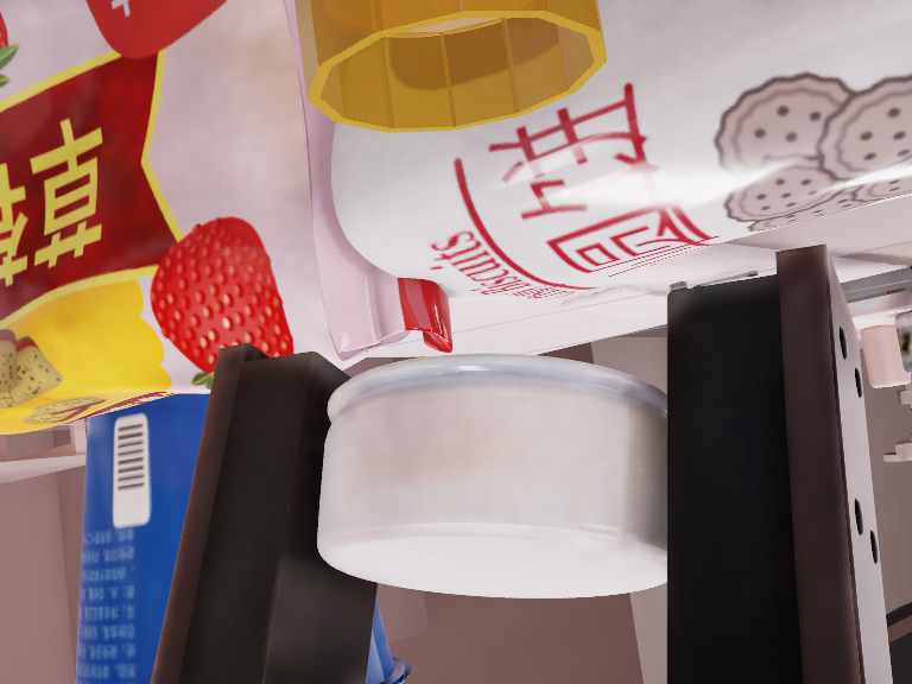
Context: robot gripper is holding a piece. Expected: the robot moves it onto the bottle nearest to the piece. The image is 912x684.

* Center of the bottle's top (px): [458, 79]
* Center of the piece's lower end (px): [503, 417]
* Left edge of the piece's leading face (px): [331, 413]
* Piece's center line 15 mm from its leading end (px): [498, 552]
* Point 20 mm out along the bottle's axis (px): [483, 256]
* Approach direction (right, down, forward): [-0.14, -0.98, 0.12]
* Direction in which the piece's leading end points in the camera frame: [0.05, -0.92, 0.38]
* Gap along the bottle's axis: 37.0 mm
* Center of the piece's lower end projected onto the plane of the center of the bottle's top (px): [457, 100]

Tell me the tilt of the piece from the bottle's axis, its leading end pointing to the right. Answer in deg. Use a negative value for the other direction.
10

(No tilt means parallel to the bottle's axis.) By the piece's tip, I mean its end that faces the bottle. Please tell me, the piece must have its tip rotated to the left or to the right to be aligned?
To the left.

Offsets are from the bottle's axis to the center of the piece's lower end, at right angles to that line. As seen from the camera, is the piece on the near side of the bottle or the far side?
far

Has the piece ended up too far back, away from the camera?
Yes

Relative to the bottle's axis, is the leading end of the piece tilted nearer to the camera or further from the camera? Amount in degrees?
Further, 16 degrees

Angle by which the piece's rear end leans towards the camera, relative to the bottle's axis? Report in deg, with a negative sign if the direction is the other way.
16
